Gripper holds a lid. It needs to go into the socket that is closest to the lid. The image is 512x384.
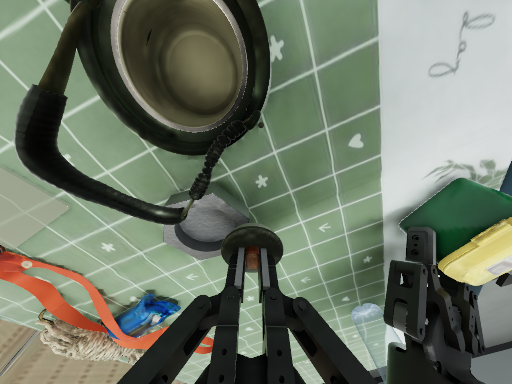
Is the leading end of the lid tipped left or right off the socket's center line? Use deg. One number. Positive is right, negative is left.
5

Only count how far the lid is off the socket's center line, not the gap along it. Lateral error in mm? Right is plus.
47 mm

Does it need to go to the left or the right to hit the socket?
left

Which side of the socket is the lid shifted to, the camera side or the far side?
The far side, 3 mm.

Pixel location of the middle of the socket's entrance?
(205, 231)

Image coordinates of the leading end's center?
(252, 241)

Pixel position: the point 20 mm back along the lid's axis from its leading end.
(252, 257)

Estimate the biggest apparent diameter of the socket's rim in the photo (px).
61 px

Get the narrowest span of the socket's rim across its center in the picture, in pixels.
45 px

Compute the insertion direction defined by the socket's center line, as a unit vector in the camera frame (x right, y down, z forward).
[-0.10, -0.50, 0.86]

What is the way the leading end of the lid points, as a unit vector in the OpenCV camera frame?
[-0.01, -0.48, 0.88]

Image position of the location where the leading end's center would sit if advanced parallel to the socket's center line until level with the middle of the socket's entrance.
(251, 234)
